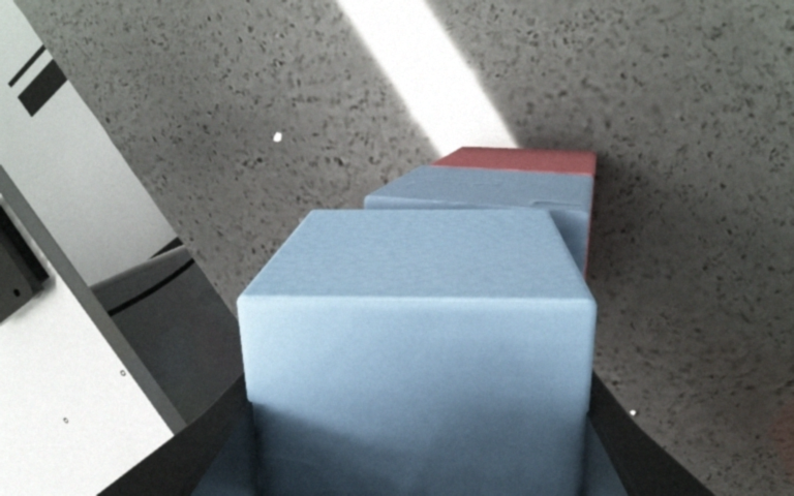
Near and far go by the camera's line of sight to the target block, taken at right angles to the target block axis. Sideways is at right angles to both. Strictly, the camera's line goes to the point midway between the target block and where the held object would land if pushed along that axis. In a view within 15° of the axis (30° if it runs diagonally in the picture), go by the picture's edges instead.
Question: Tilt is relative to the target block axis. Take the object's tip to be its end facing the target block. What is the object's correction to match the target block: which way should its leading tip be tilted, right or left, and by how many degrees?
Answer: Right, 12 degrees
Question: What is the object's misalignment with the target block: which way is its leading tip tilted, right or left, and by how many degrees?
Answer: Left, 12 degrees
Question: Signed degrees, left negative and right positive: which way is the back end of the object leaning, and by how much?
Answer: +12°
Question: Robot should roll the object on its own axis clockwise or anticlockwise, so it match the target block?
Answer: clockwise
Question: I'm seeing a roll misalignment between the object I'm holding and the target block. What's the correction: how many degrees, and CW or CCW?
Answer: 2° CW
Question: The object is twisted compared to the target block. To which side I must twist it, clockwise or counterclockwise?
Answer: Clockwise
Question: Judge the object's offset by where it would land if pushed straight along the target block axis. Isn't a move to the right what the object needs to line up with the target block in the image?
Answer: Yes
